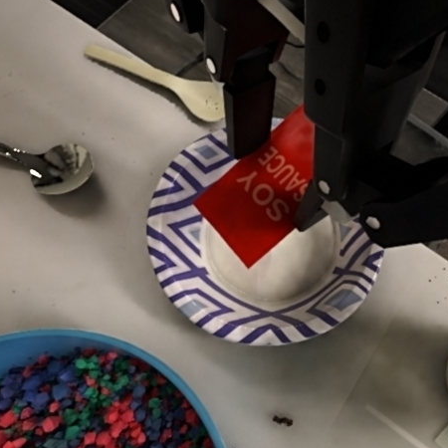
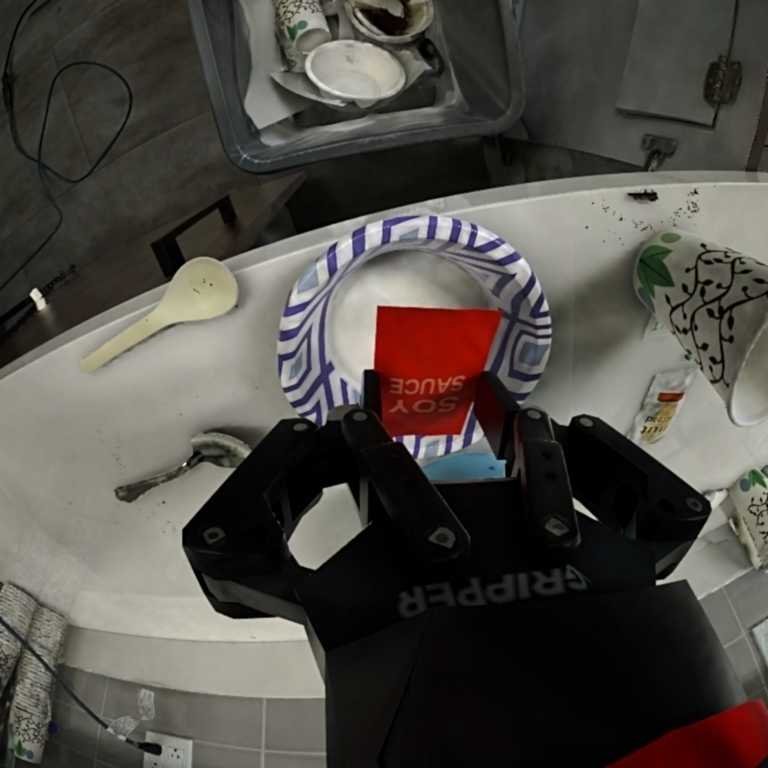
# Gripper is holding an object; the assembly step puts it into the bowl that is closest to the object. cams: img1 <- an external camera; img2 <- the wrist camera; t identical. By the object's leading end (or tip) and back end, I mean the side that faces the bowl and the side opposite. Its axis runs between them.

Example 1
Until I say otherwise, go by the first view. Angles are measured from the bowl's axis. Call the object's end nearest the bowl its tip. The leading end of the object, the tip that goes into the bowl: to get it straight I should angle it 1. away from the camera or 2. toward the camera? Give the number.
2
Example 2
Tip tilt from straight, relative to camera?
8° away from the camera.
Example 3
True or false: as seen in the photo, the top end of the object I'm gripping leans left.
True
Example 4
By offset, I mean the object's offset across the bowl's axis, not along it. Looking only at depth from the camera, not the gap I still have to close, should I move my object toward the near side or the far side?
Toward the near side.
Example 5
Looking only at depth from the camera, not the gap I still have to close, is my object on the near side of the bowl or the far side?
It's on the far side.
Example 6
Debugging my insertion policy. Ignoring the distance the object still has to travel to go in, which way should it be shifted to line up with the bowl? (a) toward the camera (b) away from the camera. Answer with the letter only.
a
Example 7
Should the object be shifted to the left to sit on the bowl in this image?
Yes
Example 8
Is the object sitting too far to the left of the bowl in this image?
No
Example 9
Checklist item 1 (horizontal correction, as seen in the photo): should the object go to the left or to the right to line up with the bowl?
Left
